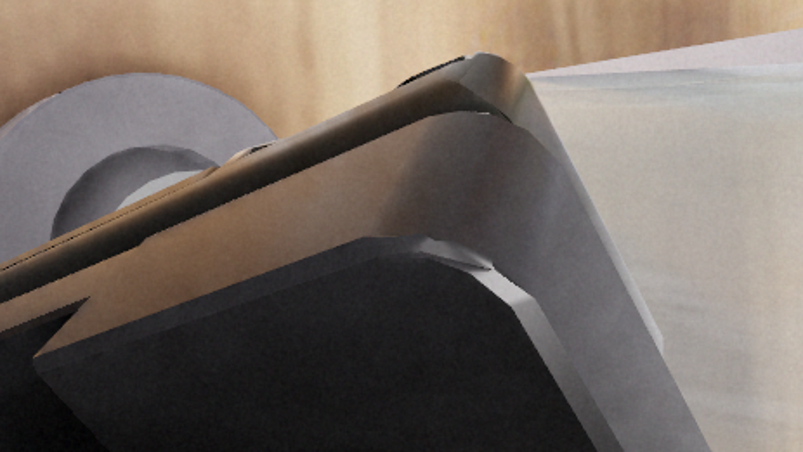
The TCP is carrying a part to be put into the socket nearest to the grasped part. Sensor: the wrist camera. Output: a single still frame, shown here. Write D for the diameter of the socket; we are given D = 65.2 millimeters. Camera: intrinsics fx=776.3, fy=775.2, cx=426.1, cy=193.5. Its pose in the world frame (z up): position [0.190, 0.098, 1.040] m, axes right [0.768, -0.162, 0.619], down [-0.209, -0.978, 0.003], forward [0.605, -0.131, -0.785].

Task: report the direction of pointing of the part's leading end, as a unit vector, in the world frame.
[0.00, -0.02, -1.00]
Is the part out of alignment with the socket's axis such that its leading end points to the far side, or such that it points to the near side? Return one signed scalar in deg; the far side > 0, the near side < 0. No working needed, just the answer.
0.5
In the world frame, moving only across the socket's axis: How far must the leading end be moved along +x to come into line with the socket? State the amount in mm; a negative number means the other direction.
-1.0
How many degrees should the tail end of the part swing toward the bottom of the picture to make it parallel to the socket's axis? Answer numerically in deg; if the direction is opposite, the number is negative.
1.2
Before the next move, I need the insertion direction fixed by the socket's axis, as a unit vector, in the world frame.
[0.00, 0.00, -1.00]
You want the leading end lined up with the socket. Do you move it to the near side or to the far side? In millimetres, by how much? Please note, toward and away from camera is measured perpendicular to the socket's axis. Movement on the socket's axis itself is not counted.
3.6 mm to the near side
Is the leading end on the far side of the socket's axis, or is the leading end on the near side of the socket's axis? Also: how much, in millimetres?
3.6 mm to the far side
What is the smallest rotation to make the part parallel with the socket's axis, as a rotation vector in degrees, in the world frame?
[1, 0, 0]
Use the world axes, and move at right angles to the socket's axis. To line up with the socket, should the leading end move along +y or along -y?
+y
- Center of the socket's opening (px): [161, 247]
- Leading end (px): [198, 272]
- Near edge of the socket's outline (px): [51, 226]
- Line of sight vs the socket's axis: 19.8 deg
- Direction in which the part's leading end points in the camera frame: [-0.62, 0.02, 0.79]
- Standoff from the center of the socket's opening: 24.4 mm
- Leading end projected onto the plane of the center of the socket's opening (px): [168, 265]
